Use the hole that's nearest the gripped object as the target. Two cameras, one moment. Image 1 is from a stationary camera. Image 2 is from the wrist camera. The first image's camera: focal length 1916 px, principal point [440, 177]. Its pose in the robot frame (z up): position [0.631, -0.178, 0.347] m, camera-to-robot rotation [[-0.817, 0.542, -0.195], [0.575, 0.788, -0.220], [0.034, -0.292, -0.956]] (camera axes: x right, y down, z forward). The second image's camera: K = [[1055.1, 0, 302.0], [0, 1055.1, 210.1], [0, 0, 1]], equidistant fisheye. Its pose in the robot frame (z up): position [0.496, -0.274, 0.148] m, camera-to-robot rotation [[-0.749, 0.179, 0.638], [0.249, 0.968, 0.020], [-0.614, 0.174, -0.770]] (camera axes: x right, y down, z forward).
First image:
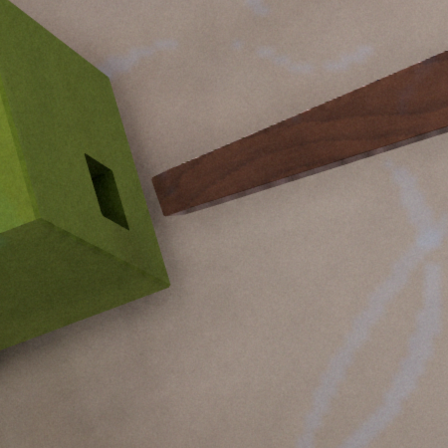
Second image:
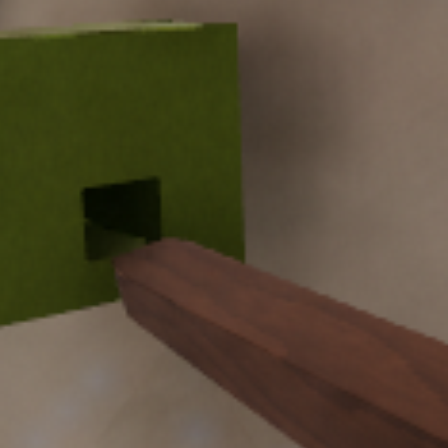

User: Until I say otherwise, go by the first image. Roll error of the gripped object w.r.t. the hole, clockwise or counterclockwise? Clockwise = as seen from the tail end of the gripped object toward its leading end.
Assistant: Counterclockwise

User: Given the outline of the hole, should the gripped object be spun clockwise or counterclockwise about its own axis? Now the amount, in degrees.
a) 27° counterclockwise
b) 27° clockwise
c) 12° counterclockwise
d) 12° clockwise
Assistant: d

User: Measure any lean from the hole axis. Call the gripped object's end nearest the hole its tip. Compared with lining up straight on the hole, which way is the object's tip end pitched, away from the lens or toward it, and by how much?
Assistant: Away from the lens, 6°

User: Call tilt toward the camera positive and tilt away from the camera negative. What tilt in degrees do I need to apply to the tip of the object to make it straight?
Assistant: +6°

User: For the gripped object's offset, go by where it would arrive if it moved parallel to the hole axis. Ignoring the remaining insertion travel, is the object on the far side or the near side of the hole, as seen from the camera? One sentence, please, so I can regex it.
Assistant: It is on the near side.

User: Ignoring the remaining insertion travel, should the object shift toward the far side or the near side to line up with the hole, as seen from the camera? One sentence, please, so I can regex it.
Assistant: It should shift toward the far side.
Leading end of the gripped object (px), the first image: [166, 196]
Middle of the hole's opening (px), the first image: [107, 192]
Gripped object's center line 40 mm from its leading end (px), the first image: [393, 112]
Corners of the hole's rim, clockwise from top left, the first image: [83, 152], [112, 170], [129, 231], [101, 215]
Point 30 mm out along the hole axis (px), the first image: [275, 128]
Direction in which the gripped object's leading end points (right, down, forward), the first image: [-0.92, 0.33, 0.20]
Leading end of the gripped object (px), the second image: [143, 269]
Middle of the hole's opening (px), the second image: [123, 218]
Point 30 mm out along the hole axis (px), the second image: [239, 255]
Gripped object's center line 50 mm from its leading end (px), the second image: [349, 387]
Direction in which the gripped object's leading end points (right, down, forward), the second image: [-0.55, -0.20, 0.81]
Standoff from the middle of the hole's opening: 10 mm
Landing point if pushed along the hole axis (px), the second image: [109, 256]
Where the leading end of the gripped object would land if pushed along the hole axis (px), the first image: [109, 218]

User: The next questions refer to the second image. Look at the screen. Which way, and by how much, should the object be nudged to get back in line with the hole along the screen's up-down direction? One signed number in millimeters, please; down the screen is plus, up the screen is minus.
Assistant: -6 mm
